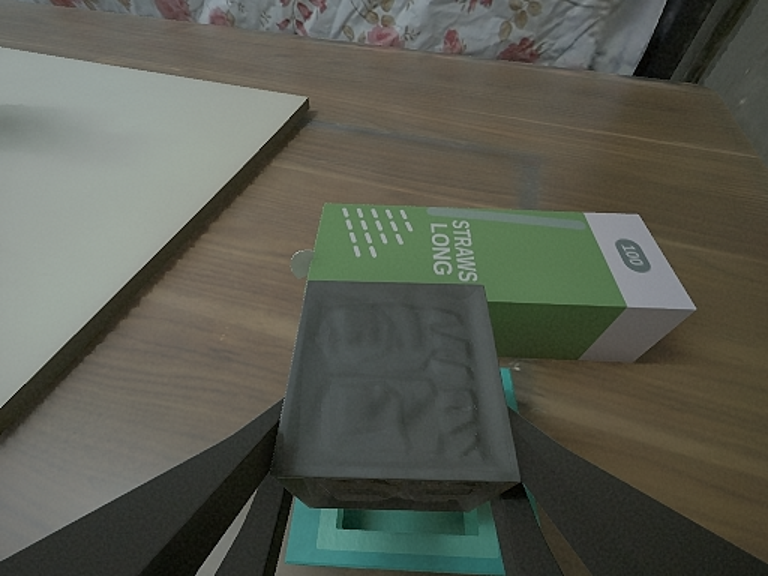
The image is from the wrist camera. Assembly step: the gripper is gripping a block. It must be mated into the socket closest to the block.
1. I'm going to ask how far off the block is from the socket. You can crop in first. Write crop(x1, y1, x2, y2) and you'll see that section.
crop(150, 196, 530, 576)
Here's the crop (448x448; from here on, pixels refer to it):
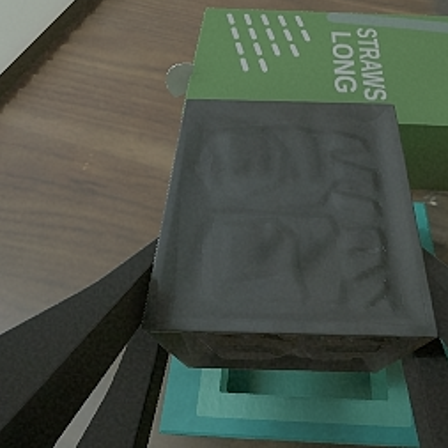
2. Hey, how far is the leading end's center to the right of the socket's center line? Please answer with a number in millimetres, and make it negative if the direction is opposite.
-7.9
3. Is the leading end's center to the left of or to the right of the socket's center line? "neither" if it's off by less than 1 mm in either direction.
Left
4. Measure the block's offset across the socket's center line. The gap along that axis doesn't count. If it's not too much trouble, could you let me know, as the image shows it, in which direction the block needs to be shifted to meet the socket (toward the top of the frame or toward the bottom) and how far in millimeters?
Toward the bottom of the frame, 3.9 mm
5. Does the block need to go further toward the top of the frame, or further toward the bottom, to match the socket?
Further toward the bottom
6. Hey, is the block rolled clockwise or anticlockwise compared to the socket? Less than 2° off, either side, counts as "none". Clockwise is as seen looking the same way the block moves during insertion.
none
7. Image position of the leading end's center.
(283, 271)
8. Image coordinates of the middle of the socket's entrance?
(303, 305)
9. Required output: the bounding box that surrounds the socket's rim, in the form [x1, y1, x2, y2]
[219, 229, 388, 401]
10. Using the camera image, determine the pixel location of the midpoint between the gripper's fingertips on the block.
(286, 250)
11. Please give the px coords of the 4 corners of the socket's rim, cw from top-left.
(236, 229), (372, 236), (388, 401), (219, 392)
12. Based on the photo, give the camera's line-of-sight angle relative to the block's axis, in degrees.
16.7°
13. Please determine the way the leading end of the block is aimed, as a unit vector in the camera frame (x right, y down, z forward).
[-0.01, 0.61, 0.79]
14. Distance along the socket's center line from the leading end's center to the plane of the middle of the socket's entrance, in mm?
Can't tell exactly from nearly end-on: probably 15 to 33 mm. A side view would settle it.
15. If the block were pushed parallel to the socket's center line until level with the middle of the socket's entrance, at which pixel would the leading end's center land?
(281, 294)
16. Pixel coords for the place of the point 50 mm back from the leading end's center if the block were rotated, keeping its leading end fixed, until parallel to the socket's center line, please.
(289, 200)
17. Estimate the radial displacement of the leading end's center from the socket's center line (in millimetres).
8.8 mm
